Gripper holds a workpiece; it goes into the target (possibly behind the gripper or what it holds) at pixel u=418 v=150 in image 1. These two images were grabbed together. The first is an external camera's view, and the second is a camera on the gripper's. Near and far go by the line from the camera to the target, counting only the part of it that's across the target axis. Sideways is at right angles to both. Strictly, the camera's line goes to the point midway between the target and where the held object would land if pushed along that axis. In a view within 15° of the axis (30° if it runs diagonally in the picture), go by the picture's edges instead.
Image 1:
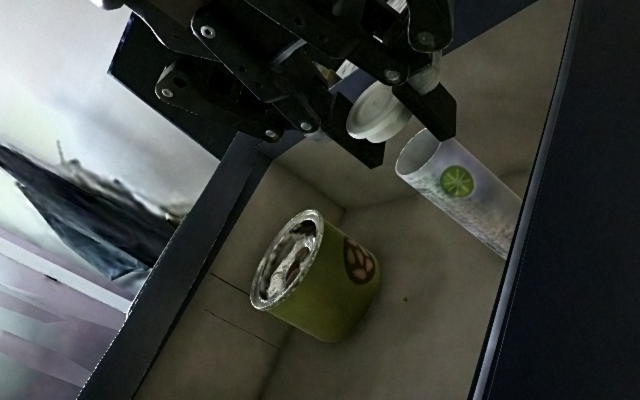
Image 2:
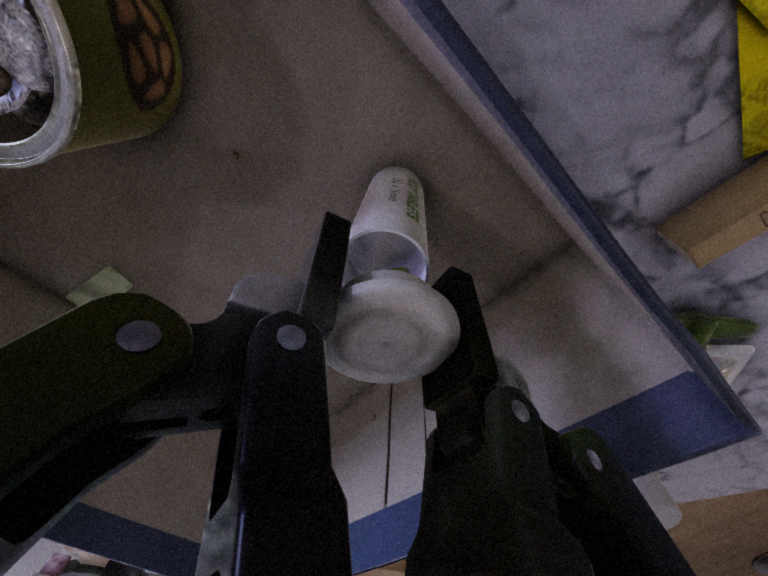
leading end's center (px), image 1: [390, 118]
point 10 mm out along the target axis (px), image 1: [403, 138]
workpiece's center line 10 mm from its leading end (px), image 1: [376, 104]
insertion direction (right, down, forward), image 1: [0.77, 0.54, 0.34]
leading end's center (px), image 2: [386, 311]
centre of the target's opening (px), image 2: [382, 271]
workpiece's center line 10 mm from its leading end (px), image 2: [387, 339]
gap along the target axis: 2.1 cm
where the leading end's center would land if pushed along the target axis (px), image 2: [391, 271]
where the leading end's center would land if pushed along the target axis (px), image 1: [422, 146]
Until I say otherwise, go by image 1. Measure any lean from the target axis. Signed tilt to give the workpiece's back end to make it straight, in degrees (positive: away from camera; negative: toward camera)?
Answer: +8°
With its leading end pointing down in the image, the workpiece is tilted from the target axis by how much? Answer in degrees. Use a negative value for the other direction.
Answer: +5
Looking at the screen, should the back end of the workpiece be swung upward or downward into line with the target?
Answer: downward
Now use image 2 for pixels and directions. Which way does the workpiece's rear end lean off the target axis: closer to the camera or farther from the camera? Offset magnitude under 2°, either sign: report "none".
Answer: farther
